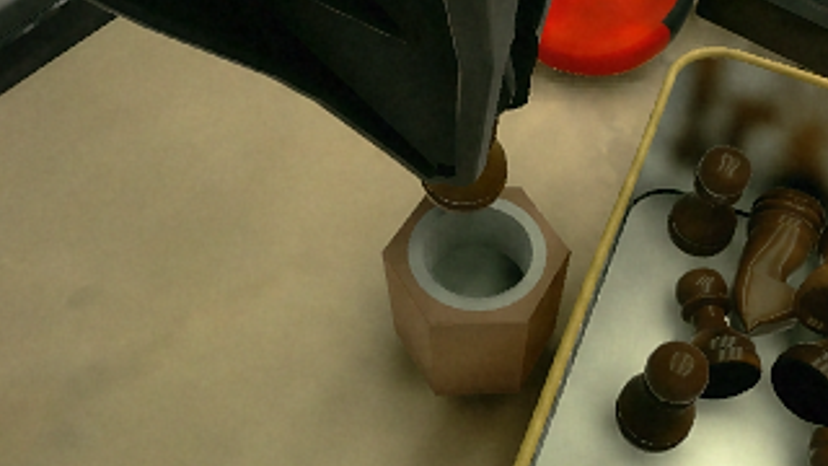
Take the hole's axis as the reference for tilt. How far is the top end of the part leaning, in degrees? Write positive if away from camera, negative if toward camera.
-12°
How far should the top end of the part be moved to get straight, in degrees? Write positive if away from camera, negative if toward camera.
+12°
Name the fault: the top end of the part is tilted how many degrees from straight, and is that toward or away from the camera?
12 degrees toward the camera
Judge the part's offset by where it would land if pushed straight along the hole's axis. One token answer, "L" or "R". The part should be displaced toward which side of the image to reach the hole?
R
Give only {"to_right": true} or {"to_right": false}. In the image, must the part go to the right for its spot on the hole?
{"to_right": true}
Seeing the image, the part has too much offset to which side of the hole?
The left
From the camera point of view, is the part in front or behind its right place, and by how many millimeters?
Behind, 12 mm
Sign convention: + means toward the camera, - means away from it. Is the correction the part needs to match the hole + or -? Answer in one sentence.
The correction is +.
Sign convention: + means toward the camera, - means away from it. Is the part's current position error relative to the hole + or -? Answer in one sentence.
The error is -.
